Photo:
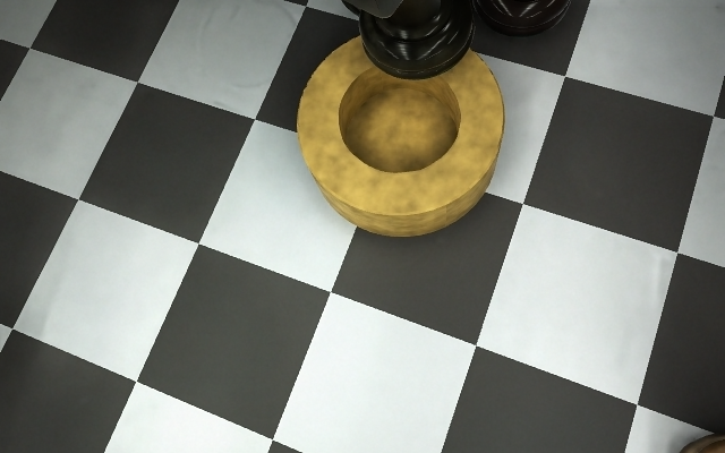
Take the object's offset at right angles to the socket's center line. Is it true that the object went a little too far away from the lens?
Yes

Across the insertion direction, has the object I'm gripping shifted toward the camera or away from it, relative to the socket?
It has shifted away from the camera.

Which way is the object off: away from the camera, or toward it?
away

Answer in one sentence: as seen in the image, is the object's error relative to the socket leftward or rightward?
Its error is rightward.

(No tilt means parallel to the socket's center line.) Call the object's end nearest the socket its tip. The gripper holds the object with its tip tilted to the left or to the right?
The tip is tilted to the right.

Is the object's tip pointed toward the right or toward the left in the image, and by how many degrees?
Toward the right, 5°

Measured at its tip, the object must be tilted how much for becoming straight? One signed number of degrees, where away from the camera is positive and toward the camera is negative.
+3°

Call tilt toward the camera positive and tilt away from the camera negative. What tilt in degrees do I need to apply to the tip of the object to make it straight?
-3°

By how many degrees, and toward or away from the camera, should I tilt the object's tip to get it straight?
3 degrees, away from the camera.
